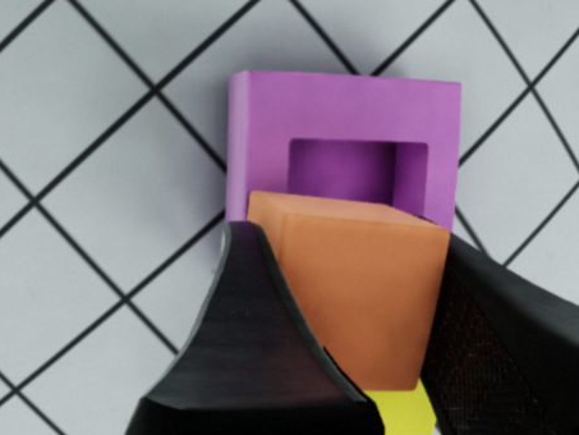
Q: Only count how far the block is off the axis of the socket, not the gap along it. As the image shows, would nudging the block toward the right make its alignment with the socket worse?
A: No

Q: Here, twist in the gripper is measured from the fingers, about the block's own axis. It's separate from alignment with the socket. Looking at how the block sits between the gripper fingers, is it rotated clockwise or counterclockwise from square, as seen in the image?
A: Clockwise

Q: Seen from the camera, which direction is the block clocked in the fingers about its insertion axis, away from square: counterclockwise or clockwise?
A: clockwise

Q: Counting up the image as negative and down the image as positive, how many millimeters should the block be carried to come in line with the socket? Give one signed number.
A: -12.6 mm

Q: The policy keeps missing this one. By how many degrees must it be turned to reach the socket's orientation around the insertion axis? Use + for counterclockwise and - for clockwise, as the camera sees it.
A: 5°

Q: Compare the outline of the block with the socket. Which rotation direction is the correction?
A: Counterclockwise
